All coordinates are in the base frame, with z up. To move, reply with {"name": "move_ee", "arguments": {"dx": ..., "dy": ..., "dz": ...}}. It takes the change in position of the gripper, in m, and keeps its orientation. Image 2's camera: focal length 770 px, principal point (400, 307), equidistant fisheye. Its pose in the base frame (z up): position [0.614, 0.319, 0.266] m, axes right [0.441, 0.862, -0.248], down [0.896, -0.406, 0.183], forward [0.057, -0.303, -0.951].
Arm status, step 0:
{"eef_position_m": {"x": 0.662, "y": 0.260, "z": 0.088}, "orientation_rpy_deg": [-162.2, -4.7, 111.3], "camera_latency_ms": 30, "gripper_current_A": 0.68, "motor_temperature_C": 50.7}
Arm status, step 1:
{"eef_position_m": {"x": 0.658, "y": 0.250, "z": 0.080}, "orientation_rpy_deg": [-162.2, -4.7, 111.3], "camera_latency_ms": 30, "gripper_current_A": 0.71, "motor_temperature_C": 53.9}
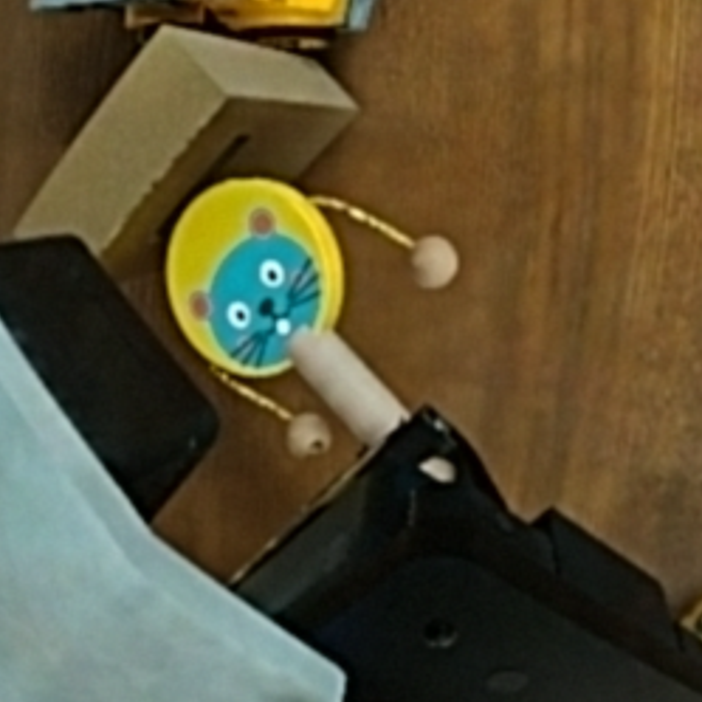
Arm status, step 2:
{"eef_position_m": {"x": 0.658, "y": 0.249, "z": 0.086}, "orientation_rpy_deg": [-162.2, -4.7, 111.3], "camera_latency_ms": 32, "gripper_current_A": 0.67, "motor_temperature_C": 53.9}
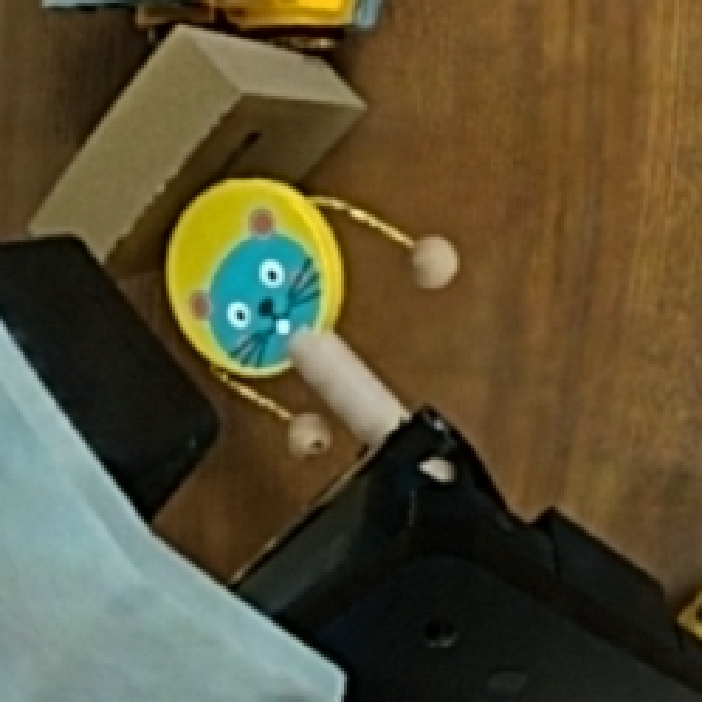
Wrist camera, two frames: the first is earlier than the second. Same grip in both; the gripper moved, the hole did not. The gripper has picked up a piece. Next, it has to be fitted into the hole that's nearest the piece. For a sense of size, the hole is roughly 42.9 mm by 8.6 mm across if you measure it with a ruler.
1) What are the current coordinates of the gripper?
{"x": 0.658, "y": 0.249, "z": 0.086}

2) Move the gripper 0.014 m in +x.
{"name": "move_ee", "arguments": {"dx": 0.014, "dy": 0.000, "dz": 0.000}}

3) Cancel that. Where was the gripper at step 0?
{"x": 0.662, "y": 0.260, "z": 0.088}

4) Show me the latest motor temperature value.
53.9 C
